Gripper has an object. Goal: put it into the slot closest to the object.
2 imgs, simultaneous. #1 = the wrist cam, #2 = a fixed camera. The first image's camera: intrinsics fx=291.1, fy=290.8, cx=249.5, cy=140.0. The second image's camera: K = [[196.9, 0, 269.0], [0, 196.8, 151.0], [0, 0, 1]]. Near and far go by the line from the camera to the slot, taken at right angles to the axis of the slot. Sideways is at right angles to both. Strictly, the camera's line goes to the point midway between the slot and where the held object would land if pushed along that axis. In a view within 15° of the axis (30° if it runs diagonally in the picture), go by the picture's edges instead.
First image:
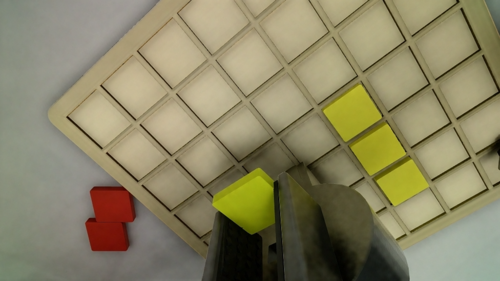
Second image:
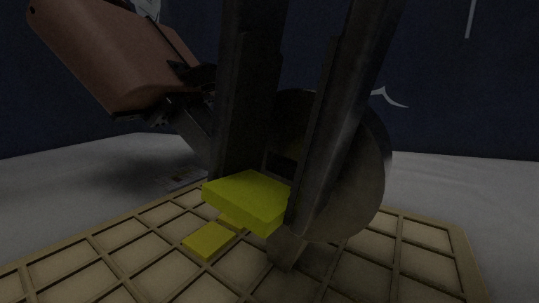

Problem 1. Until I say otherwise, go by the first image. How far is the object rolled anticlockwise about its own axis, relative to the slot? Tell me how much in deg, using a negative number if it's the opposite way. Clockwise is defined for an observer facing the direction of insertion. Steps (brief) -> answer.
Across its leading end, its midline runs from (251, 230) to (297, 206)
Matched to the slot, that would run from (251, 231) to (297, 206)
So it's rolled about 1° clockwise
So: -1
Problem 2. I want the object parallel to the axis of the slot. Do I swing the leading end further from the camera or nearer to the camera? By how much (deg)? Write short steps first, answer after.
If it were straight, the object would be seen about 58° from end-on
It's seen about 51° from end-on
Its tail end leans 58 - 51 = 7° nearer to the camera, so its leading end points further from the camera
So: nearer, 7 degrees
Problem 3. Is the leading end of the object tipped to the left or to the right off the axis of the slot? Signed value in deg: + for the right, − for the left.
+6
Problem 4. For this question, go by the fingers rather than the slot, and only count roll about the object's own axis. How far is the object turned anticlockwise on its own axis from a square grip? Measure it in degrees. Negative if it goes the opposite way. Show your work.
Across its leading end, its midline runs from (251, 230) to (297, 206)
Square in the fingers, that would run from (251, 230) to (297, 206)
So it's rolled about 0°
So: 0
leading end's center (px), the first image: (273, 219)
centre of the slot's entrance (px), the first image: (295, 242)
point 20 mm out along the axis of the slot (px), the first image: (268, 212)
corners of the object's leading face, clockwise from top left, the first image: (251, 226), (297, 202), (298, 211), (251, 235)
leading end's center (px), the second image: (274, 185)
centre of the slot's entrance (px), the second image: (293, 171)
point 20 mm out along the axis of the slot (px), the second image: (267, 189)
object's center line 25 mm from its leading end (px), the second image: (229, 209)
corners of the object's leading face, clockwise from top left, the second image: (250, 168), (306, 193), (302, 205), (248, 179)
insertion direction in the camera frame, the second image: [0.57, -0.25, 0.78]
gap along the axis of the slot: 15.8 mm
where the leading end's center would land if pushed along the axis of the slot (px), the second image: (294, 172)
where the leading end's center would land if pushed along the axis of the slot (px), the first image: (294, 241)
